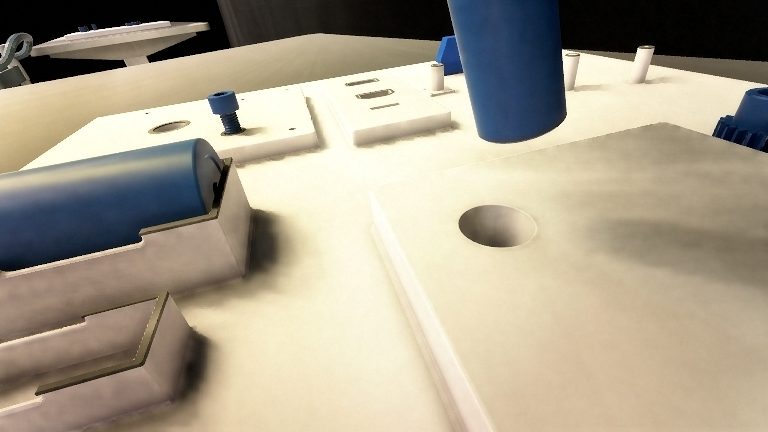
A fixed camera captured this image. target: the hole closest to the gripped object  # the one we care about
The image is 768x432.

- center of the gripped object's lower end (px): (520, 124)
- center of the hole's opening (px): (496, 223)
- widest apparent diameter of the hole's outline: 77 px
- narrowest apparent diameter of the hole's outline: 42 px
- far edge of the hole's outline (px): (498, 204)
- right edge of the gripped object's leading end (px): (567, 115)
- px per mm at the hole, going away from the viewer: 2.5
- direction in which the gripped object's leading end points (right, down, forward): [0.35, 0.78, 0.52]
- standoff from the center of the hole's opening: 23 mm
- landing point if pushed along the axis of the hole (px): (508, 222)
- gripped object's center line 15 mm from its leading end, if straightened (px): (530, 38)

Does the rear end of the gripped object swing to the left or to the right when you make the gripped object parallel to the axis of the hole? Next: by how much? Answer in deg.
14° right

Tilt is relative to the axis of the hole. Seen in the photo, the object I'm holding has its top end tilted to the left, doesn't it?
Yes

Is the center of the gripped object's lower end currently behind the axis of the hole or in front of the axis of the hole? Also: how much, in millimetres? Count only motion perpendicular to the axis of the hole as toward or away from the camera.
1 mm behind
